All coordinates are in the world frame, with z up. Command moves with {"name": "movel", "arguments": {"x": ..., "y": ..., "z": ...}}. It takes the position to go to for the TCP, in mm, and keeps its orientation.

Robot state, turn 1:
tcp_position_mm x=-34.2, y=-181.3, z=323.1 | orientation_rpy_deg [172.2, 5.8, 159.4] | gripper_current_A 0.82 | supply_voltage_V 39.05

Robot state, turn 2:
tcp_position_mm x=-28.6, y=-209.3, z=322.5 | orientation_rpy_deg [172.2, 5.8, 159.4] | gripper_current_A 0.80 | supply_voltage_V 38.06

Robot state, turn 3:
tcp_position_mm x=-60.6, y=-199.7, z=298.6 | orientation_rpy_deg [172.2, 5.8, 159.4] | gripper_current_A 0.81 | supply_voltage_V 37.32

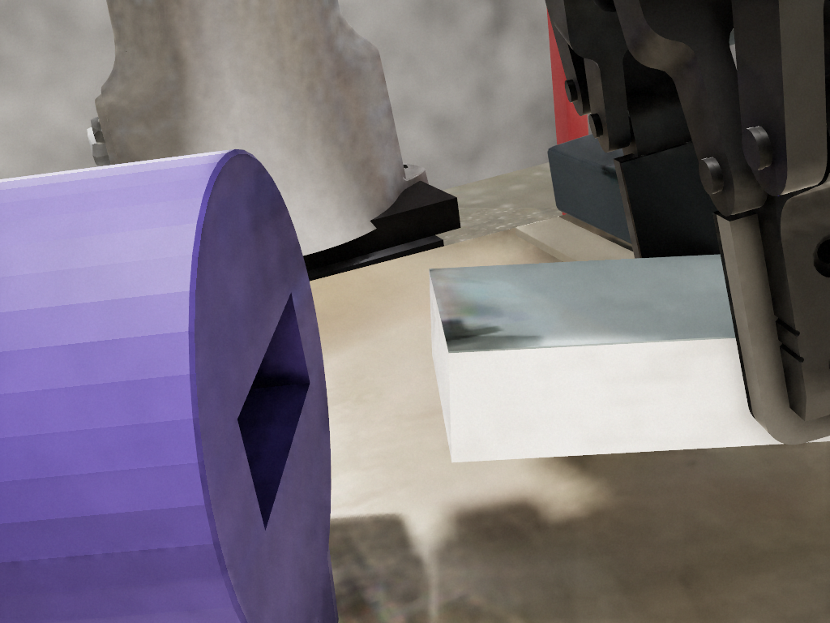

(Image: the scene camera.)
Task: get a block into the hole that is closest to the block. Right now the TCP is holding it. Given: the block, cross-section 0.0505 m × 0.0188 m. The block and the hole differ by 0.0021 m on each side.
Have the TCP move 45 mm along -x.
{"name": "movel", "arguments": {"x": -105.6, "y": -199.7, "z": 298.6}}
